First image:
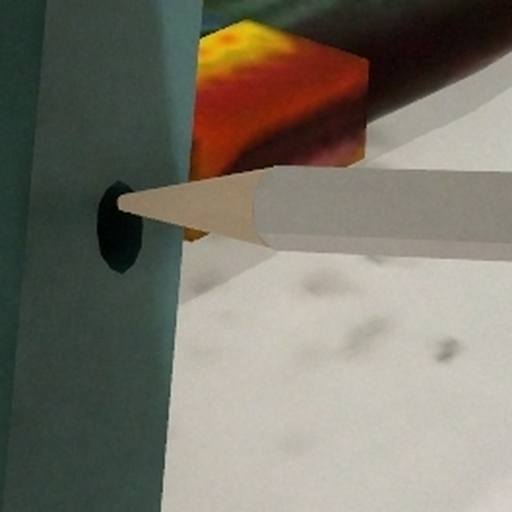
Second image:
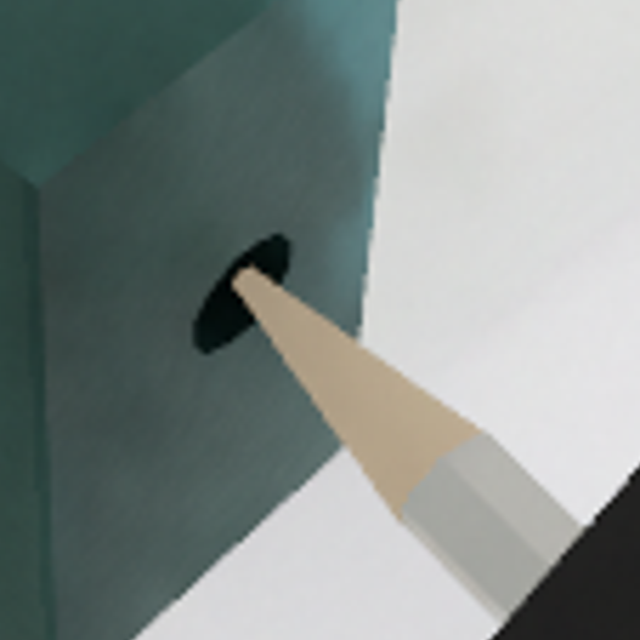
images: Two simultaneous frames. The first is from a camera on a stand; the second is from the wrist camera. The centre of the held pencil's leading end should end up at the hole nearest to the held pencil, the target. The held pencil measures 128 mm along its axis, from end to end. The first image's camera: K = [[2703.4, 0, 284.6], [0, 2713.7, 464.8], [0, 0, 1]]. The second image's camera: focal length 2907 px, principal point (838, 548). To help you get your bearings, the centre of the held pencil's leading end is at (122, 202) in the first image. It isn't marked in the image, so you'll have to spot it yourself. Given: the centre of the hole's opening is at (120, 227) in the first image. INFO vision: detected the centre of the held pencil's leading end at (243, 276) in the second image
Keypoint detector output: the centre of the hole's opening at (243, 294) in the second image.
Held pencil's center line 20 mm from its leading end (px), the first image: (344, 210)
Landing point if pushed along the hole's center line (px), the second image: (240, 274)
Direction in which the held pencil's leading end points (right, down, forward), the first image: [-0.83, -0.08, 0.55]
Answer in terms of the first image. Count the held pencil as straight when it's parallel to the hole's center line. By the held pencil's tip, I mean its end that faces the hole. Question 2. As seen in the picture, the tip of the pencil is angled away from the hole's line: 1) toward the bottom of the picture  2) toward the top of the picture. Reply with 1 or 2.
2
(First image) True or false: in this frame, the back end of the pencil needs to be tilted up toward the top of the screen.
True
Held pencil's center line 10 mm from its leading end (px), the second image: (386, 420)
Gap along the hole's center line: 0.2 mm
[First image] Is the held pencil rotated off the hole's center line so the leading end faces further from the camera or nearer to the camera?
Further
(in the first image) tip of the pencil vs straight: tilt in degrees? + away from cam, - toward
+7°
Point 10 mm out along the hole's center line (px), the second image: (402, 417)
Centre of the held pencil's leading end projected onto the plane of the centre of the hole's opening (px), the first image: (120, 202)
